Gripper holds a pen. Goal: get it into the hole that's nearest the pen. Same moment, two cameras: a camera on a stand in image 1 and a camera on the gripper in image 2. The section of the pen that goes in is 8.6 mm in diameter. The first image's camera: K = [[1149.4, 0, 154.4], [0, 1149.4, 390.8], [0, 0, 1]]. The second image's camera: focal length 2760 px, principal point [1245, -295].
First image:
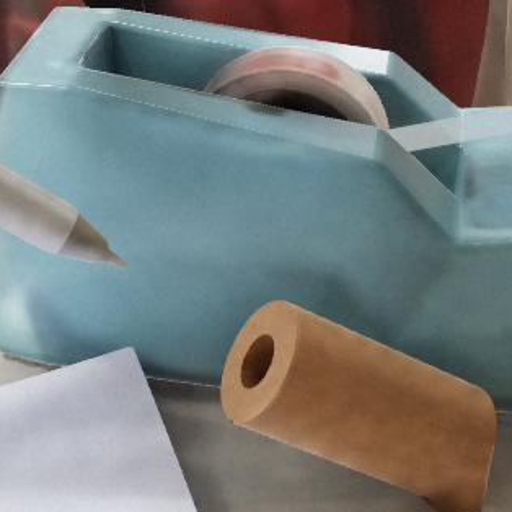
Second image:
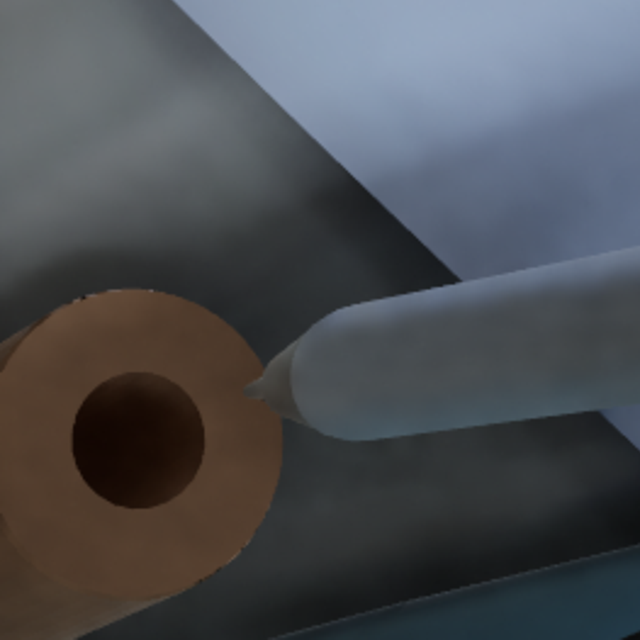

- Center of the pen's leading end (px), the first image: [126, 266]
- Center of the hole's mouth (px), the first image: [257, 361]
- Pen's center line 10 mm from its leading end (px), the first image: [71, 235]
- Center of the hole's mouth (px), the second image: [139, 439]
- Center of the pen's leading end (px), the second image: [248, 391]
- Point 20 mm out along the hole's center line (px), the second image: [267, 372]
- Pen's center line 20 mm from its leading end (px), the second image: [430, 361]
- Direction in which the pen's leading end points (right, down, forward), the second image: [-0.77, 0.24, 0.59]
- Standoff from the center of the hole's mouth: 30.8 mm
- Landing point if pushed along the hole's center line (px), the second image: [47, 495]
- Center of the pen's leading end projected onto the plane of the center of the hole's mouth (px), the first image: [283, 334]
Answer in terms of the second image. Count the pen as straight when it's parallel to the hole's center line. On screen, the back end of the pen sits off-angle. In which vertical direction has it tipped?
Down
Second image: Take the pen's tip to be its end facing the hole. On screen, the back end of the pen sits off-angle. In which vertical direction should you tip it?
Up
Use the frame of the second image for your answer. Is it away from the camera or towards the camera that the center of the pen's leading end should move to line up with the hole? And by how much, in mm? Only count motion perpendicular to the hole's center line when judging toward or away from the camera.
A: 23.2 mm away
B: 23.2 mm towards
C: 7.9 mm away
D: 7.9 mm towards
C
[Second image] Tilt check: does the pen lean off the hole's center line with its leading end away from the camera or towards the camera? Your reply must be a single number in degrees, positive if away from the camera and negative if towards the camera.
-1
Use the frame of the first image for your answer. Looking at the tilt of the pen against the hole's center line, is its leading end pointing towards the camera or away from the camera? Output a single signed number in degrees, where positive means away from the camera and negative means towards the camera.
-8
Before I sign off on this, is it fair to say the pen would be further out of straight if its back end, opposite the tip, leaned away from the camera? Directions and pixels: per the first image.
Yes
